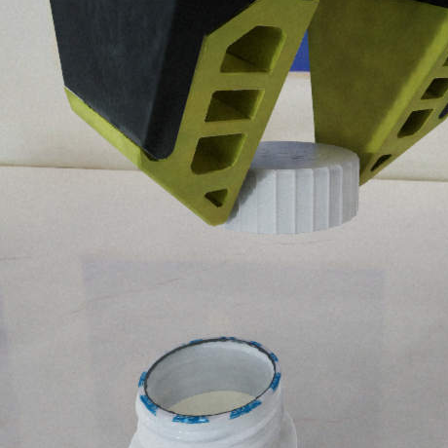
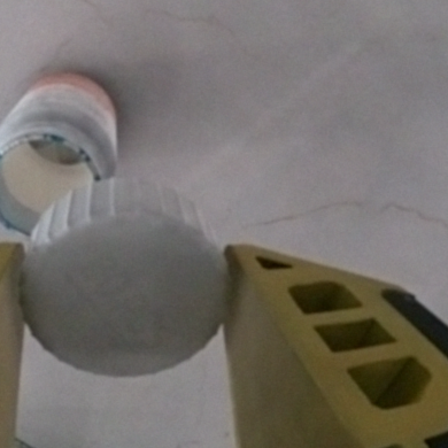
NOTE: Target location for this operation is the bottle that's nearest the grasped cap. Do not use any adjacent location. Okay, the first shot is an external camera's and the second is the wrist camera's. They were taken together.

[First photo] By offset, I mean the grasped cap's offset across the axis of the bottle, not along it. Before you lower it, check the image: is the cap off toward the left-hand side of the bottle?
No
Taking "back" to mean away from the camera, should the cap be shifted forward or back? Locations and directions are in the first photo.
forward
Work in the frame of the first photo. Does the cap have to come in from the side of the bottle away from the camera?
Yes
